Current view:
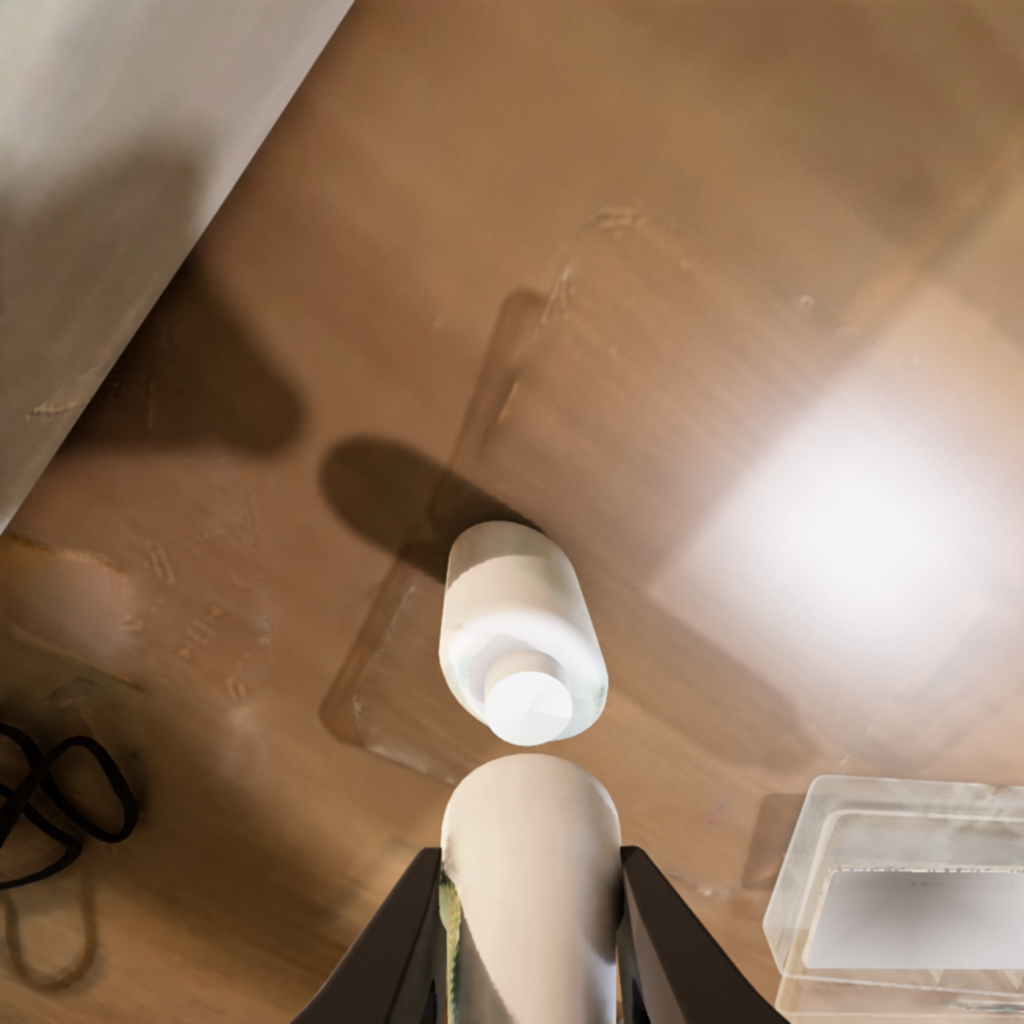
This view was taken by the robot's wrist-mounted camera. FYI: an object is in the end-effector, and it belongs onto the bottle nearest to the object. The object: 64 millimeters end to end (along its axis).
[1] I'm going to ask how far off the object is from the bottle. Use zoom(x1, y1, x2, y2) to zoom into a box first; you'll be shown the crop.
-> zoom(310, 424, 910, 1024)
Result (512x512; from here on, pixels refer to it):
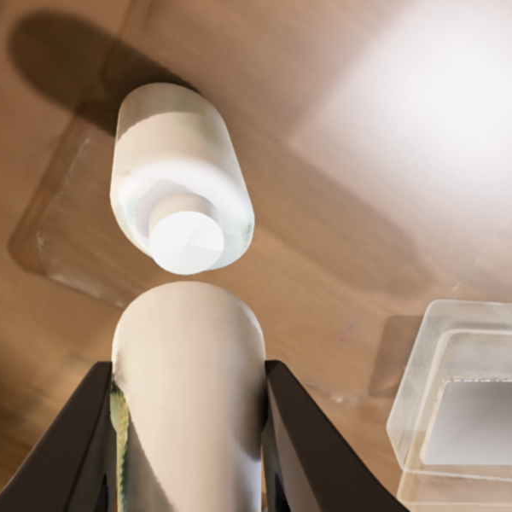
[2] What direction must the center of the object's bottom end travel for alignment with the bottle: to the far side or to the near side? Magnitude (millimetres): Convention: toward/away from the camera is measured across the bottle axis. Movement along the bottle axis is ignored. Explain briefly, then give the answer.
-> Leading end at (188, 340), bottle at (186, 243)
Gap along the axis ≈ 32.2 mm
Pushed straight on, it lands at (179, 232)
Its miss has a component of 11.9 px to the near side
Scale that way ≈ 4.09 px/mm
Offset = 11.9 / 4.09 = 2.9 mm
Answer: 2.9 mm to the far side
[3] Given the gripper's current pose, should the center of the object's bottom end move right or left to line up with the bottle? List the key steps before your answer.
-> Leading end at (188, 340), bottle at (186, 243)
Gap along the axis ≈ 32.2 mm
Pushed straight on, it lands at (179, 232)
Its miss has a component of 6.5 px left
Scale that way ≈ 4.73 px/mm
Offset = 6.5 / 4.73 = 1.4 mm
Answer: Right
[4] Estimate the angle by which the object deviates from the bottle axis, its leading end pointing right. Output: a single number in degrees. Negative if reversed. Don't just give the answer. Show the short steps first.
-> Leading end at (188, 340)
20 mm back along its center line: (187, 446)
If it were straight, that would be at (198, 445)
The difference has a component of 10.2 px left
At about 7.4 px/mm, that's 10.2 / 7.4 = 1.4 mm
Its rear end leans asin(1.4 / 20) = 4° that way, so its leading end points right
Answer: 4
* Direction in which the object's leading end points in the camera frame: [0.03, -0.33, 0.94]
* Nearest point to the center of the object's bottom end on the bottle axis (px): (198, 353)
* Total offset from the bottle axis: 3.2 mm
